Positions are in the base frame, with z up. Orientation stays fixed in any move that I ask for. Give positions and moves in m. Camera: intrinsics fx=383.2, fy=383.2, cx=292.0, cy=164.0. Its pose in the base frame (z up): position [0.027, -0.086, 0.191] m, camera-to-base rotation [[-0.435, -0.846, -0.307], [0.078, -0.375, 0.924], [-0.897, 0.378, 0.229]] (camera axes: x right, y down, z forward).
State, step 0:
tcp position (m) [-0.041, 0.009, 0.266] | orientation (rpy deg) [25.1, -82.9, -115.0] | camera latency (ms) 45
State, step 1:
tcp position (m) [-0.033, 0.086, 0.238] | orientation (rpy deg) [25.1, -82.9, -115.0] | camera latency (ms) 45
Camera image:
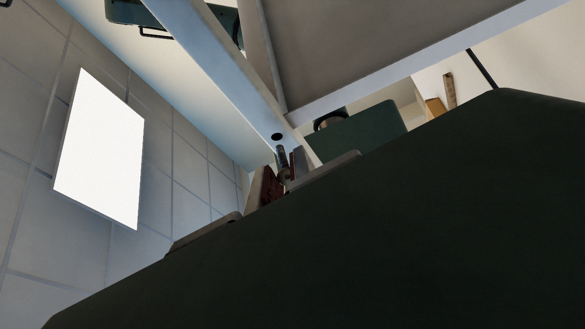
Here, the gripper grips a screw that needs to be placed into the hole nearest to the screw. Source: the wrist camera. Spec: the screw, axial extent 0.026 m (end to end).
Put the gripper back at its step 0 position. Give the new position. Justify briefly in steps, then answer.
Now at [-0.033, 0.086, 0.238]
Move by [-0.008, -0.077, 0.028]
x: -0.033 - 0.008 = -0.041
y: 0.086 - 0.077 = 0.009
z: 0.238 + 0.028 = 0.266
Answer: [-0.041, 0.009, 0.266]
